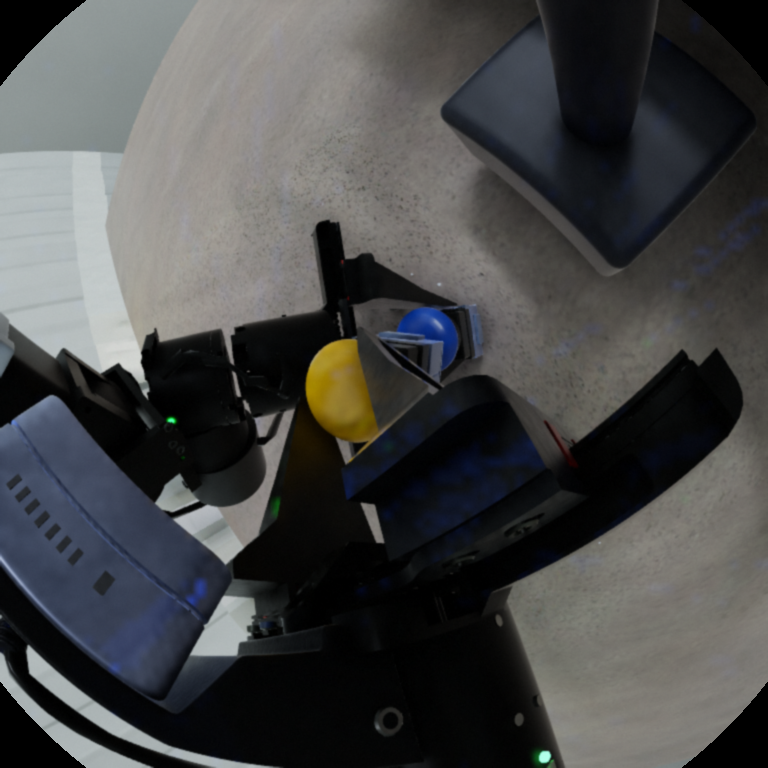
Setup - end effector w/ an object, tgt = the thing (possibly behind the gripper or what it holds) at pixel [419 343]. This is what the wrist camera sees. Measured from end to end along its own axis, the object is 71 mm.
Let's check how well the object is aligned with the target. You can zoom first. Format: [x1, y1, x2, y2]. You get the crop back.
[280, 270, 500, 490]
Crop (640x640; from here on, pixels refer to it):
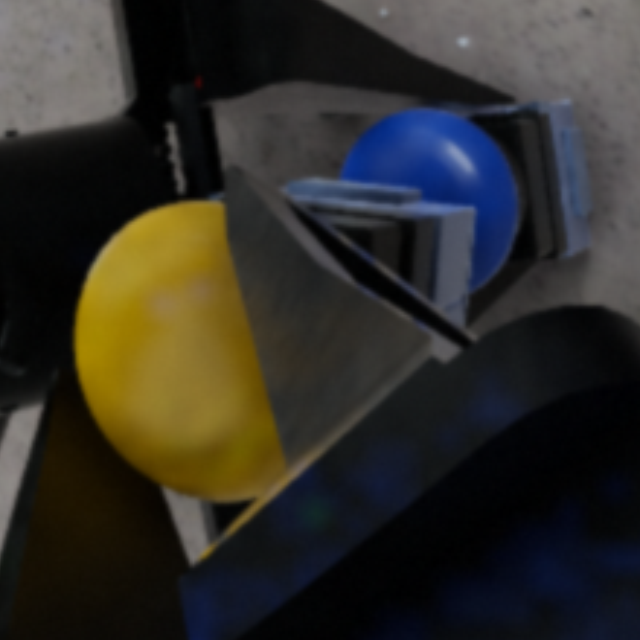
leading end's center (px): (370, 291)
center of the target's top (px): (406, 213)
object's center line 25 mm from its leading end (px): (315, 312)
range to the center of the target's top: 19.7 cm
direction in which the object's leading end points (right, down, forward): [0.43, -0.18, 0.89]
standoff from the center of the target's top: 15.7 mm
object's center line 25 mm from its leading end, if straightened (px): (302, 320)
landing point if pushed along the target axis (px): (405, 276)
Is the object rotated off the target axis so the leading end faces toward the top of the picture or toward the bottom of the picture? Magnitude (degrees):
1° down
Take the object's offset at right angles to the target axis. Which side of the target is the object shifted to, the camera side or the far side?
The far side, 5.2 mm.
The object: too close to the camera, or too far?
Too far
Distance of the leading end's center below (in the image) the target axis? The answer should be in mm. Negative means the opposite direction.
11.8
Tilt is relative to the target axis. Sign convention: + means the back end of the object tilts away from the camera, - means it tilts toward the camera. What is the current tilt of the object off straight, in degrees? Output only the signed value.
-7
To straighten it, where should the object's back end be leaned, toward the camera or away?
It should be leaned away from the camera.
